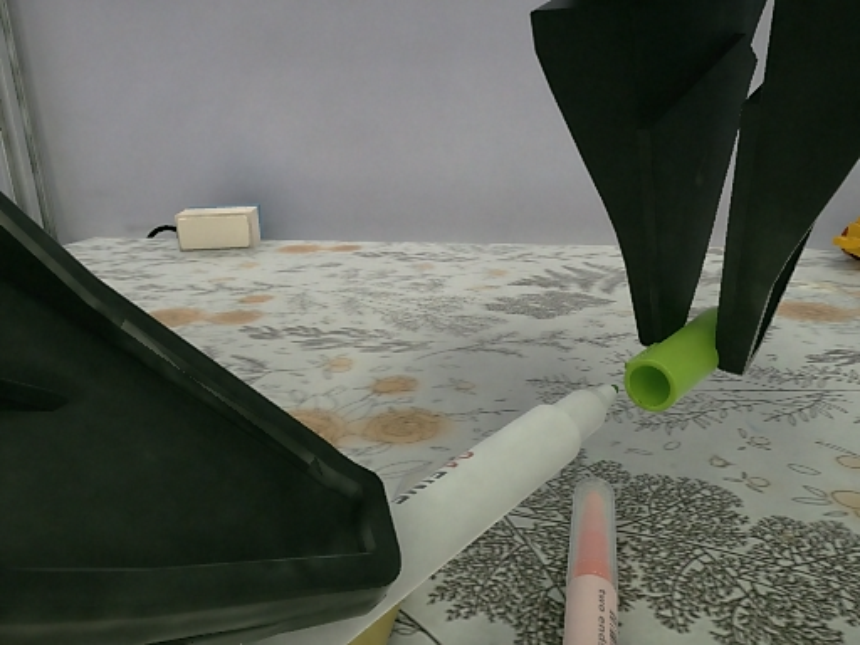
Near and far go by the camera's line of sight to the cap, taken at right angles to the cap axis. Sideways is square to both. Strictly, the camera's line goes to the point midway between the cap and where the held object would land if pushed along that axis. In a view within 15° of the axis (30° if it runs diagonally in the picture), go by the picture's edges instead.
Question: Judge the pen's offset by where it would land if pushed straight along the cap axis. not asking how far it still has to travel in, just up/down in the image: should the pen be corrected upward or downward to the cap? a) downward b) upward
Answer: a
